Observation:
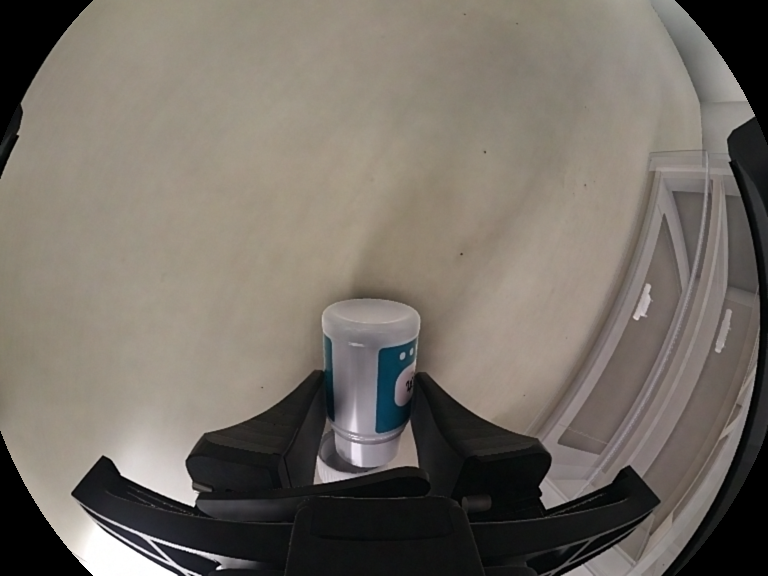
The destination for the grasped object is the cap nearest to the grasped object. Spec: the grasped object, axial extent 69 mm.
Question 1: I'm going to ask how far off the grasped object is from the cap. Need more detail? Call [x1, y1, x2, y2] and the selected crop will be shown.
[270, 240, 550, 520]
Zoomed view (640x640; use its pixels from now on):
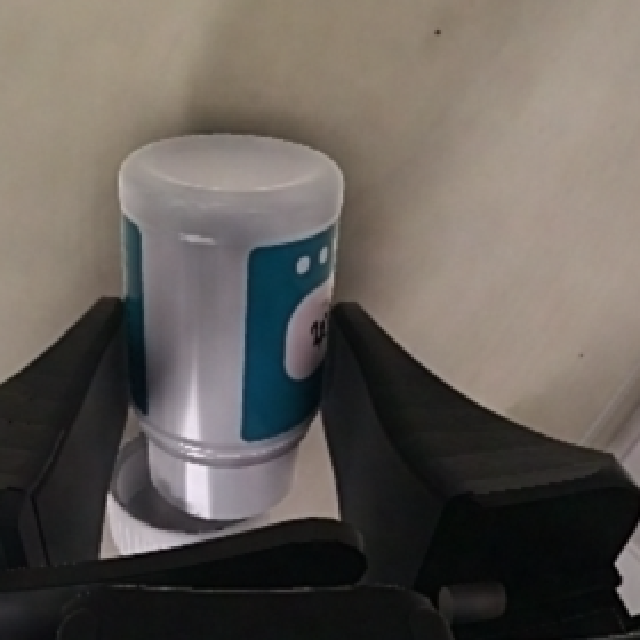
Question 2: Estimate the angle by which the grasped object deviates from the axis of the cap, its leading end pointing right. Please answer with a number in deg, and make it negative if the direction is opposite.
1
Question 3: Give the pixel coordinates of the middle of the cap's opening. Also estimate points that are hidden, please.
[189, 473]
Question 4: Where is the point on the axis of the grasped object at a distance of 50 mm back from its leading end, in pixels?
[228, 259]
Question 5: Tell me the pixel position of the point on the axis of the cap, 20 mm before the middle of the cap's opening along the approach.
[189, 403]
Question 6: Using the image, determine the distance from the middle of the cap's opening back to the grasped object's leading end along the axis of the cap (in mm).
2.4 mm
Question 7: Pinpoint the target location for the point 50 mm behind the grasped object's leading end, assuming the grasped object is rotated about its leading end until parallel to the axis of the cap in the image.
[231, 259]
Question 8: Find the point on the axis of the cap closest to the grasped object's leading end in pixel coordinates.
[189, 466]
